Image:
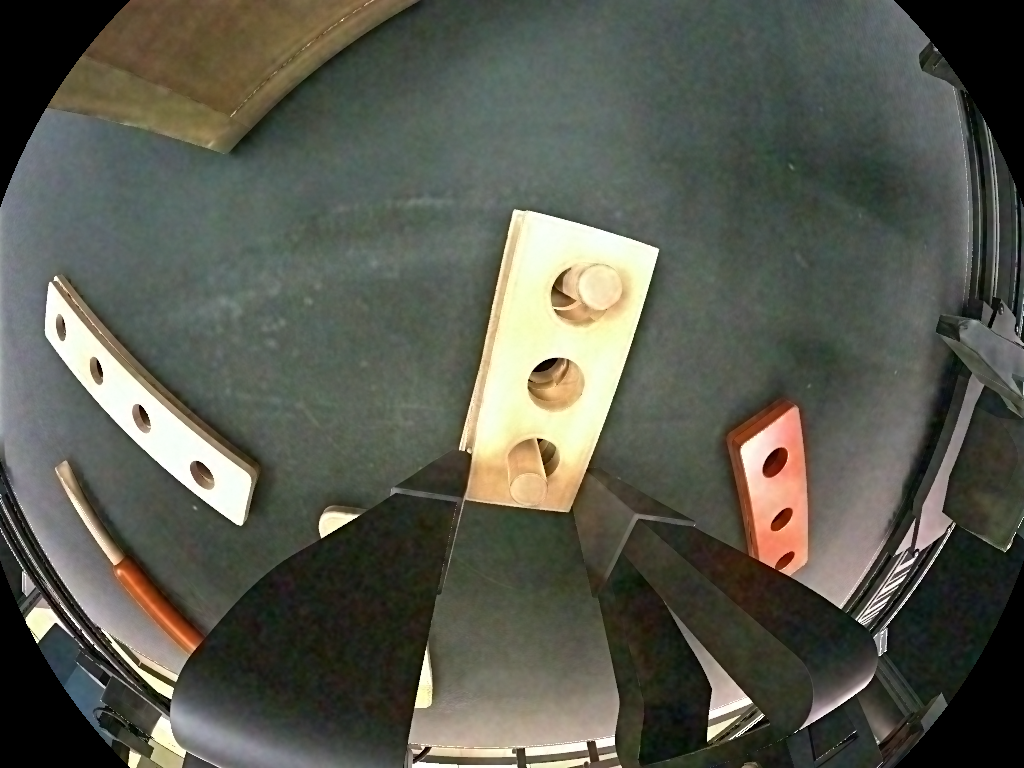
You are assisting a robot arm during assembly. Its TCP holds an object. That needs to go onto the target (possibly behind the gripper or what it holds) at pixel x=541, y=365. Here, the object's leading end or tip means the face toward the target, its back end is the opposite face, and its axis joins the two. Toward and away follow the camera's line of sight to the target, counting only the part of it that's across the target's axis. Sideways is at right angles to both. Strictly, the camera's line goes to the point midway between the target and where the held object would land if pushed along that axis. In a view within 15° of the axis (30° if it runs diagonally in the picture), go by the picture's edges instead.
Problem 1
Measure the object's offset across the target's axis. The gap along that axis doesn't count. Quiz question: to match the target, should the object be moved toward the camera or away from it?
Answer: Toward it

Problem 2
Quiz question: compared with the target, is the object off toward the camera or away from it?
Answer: Away from it

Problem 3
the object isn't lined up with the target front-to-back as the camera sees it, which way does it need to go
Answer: forward, toward the camera

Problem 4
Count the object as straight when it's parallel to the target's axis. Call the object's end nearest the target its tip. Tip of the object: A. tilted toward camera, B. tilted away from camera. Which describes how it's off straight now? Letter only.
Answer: A

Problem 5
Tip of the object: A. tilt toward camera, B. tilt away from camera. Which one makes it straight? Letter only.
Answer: B
